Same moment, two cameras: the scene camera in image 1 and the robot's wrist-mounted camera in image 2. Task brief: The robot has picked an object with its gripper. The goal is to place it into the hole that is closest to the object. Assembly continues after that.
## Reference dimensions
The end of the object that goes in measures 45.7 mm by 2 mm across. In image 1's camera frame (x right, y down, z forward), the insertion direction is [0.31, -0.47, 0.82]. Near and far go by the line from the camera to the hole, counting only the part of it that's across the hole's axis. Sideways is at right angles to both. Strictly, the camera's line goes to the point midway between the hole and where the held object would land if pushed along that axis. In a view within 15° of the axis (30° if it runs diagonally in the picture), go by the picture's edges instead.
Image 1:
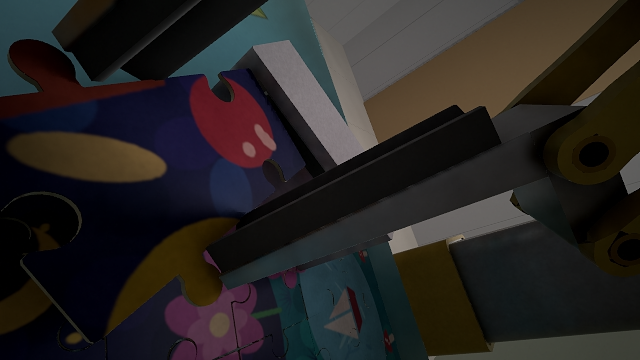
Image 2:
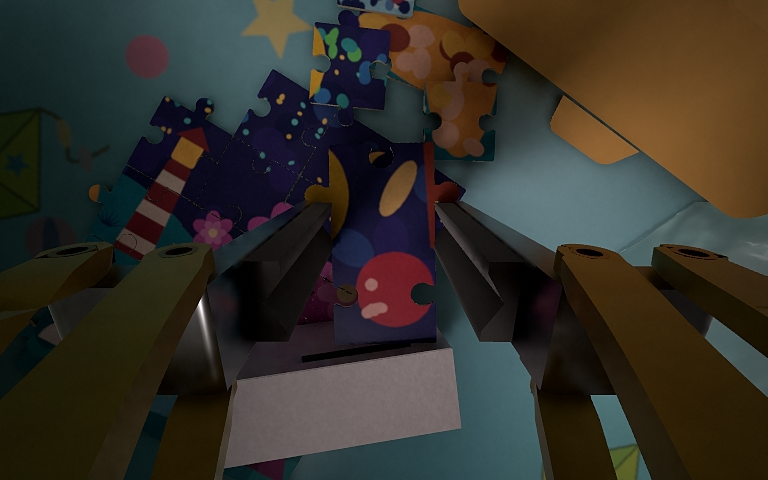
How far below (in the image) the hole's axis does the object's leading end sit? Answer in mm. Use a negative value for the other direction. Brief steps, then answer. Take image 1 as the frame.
Leading end at (277, 119), hole at (296, 144)
Gap along the axis ≈ 2.3 mm
Pushed straight in, it lands at (279, 117)
Its miss has a component of 31.5 px toward the top of the picture
Scale that way ≈ 2.34 px/mm
Offset = 31.5 / 2.34 = 13.5 mm
So: -13.5

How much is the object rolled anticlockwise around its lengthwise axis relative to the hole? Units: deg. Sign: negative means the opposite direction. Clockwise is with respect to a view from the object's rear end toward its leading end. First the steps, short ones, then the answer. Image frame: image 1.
Across its leading end, its midline runs from (248, 69) to (304, 165)
Matched to the hole, that would run from (246, 72) to (307, 163)
So it's rolled about 4° clockwise
So: -4

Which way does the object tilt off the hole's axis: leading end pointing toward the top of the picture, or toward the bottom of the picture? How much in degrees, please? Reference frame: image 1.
down, 6 degrees
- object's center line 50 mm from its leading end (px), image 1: (186, 158)
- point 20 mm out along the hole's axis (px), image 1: (277, 163)
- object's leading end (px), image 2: (385, 343)
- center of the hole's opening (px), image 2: (356, 351)
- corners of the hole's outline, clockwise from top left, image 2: (301, 356), (410, 339), (413, 346), (297, 363)
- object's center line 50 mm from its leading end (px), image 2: (383, 232)
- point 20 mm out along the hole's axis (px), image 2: (350, 308)
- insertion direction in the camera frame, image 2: [0.12, 0.99, 0.06]
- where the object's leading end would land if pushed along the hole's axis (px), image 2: (386, 348)
